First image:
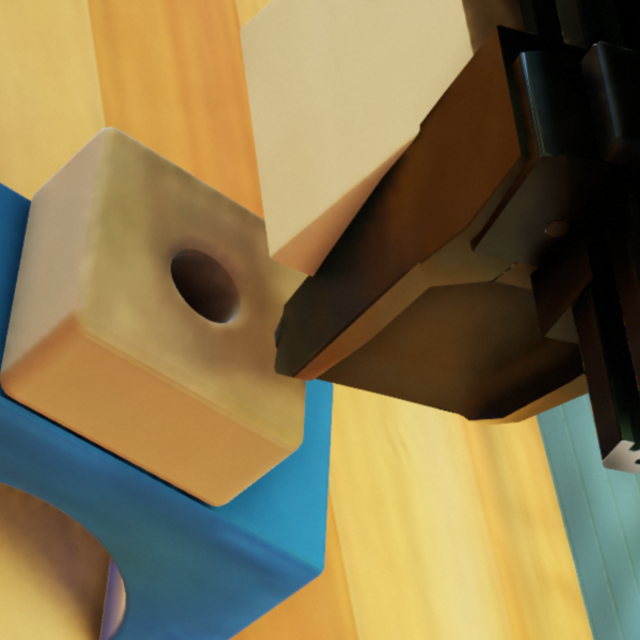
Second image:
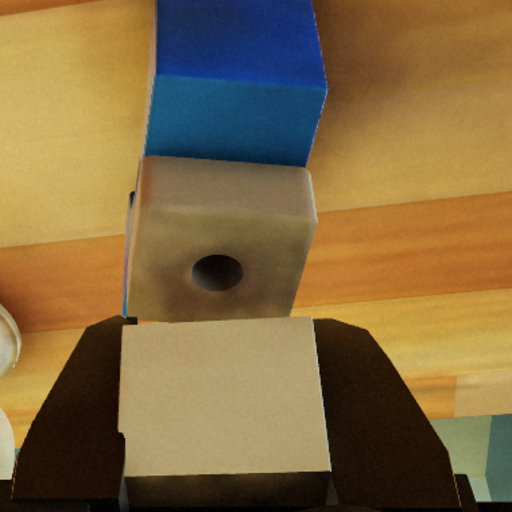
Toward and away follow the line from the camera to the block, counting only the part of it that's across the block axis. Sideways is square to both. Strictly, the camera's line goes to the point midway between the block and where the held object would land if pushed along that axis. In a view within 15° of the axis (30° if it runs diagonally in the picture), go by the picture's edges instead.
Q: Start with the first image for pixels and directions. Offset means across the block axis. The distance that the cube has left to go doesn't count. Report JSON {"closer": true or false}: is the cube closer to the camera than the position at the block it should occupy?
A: {"closer": false}
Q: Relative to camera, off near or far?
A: Far
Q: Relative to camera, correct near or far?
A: Near
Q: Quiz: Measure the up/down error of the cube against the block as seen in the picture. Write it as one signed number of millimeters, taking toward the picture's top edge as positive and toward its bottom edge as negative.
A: -3.4 mm
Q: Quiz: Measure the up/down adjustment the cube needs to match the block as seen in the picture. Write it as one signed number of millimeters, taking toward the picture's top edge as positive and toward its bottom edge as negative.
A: +3.4 mm
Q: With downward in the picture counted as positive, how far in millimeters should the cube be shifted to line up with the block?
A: -3.4 mm
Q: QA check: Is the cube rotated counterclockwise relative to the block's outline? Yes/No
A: Yes
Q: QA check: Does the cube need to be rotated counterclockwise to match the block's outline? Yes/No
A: No
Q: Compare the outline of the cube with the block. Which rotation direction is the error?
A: Counterclockwise
